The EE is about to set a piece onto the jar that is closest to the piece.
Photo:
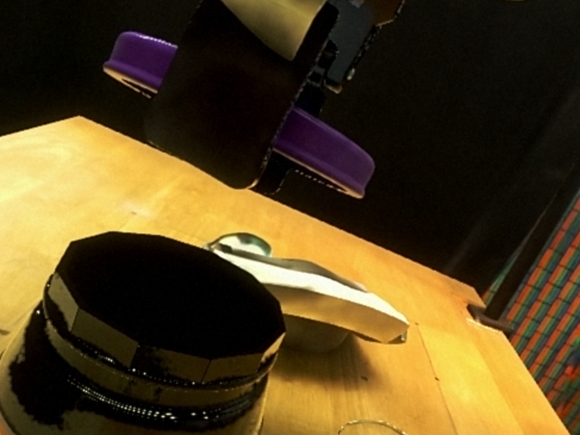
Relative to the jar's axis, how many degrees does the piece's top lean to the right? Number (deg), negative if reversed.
2.8
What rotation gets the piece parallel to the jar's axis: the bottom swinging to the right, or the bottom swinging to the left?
Right
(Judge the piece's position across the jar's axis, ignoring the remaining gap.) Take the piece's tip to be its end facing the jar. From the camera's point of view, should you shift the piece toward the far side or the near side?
The near side
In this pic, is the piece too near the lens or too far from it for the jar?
Too far
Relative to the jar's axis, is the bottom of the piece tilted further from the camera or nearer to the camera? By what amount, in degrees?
13.5° nearer
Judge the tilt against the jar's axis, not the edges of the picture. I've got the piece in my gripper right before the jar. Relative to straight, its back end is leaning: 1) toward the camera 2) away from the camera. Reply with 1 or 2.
2
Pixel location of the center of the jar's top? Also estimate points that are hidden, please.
(182, 287)
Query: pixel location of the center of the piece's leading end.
(241, 140)
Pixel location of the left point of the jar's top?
(64, 246)
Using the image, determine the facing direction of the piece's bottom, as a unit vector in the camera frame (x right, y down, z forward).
[-0.43, 0.90, 0.07]
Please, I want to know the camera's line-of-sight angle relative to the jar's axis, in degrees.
62.0
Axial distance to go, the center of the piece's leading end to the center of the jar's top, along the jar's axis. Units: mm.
42.1 mm
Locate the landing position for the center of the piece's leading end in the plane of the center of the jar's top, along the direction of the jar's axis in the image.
(184, 282)
